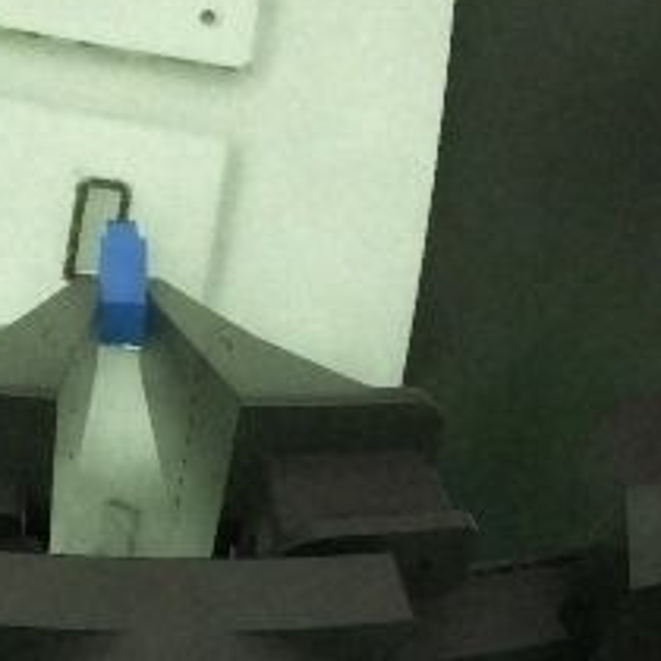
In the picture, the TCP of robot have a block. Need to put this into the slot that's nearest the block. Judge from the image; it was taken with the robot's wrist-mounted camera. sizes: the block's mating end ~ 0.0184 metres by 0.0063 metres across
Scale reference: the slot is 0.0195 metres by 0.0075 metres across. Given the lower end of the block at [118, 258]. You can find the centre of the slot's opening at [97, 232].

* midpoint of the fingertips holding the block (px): [125, 291]
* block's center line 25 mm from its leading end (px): [121, 319]
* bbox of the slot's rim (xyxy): [73, 185, 122, 278]
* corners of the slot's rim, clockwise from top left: [88, 185], [122, 191], [107, 278], [73, 272]
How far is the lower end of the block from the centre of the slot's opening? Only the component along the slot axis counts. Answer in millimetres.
Unclear from nearly end-on: about 0 to 15 mm. A side view would help.
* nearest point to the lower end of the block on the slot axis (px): [97, 233]
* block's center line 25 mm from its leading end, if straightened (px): [119, 270]
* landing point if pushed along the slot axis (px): [118, 256]
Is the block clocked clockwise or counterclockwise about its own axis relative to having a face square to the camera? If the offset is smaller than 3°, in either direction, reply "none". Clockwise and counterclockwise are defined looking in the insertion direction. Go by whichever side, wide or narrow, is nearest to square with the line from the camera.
clockwise
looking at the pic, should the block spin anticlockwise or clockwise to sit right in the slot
clockwise
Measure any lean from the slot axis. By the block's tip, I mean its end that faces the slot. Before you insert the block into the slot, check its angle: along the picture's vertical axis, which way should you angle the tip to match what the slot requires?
Down
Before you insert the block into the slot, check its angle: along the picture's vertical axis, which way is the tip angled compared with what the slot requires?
Up
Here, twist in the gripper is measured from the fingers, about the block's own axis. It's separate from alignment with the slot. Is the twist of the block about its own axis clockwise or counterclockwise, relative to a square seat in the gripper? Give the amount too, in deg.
0°
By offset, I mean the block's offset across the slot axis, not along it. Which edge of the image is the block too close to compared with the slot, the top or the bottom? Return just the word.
bottom
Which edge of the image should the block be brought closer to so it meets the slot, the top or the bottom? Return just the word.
top
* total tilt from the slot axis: 23°
